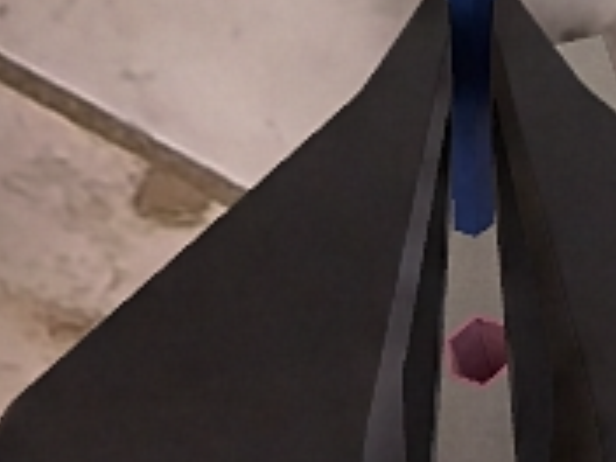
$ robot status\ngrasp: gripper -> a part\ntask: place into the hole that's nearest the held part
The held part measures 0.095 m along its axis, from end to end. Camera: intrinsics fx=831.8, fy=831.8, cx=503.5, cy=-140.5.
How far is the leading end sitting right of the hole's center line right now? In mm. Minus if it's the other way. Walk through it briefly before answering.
Leading end at [472, 217], hole at [480, 350]
Gap along the axis ≈ 35.2 mm
Pushed straight in, it lands at [505, 332]
Its miss has a component of 29.3 px right
Scale that way ≈ 5.63 px/mm
Offset = 29.3 / 5.63 = 5.2 mm
Final answer: 5.2
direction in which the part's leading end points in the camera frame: [-0.01, 0.87, 0.50]
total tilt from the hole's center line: 10°
